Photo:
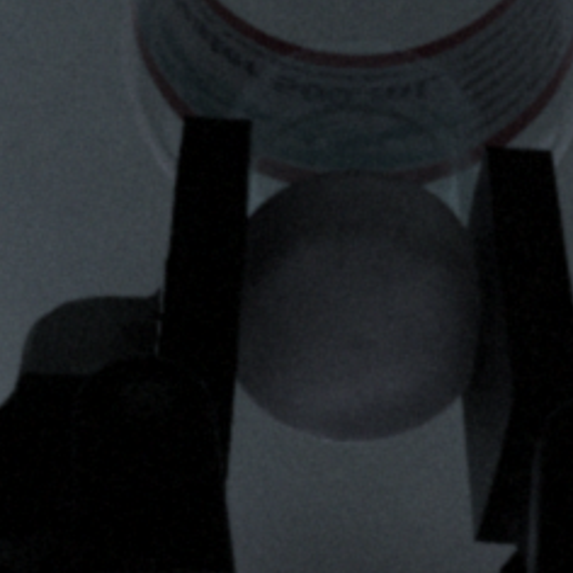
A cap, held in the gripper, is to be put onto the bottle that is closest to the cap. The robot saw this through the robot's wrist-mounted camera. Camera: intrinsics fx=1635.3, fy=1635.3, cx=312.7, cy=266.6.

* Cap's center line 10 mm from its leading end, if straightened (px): (351, 347)
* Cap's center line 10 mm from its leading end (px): (355, 333)

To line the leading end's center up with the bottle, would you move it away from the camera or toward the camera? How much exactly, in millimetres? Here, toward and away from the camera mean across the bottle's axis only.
Toward, 0.2 mm
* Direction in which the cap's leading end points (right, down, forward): [-0.02, -0.47, 0.88]

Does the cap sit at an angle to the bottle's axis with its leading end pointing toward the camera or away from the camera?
Away

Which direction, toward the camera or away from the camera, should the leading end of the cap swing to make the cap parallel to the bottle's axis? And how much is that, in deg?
Toward, 10°
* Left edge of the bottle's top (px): (229, 198)

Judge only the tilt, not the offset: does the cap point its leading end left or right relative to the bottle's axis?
Left

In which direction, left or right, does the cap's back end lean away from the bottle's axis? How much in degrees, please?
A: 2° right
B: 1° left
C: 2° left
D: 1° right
A
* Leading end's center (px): (351, 286)
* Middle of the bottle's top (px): (353, 199)
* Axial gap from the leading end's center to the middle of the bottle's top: 15.5 mm
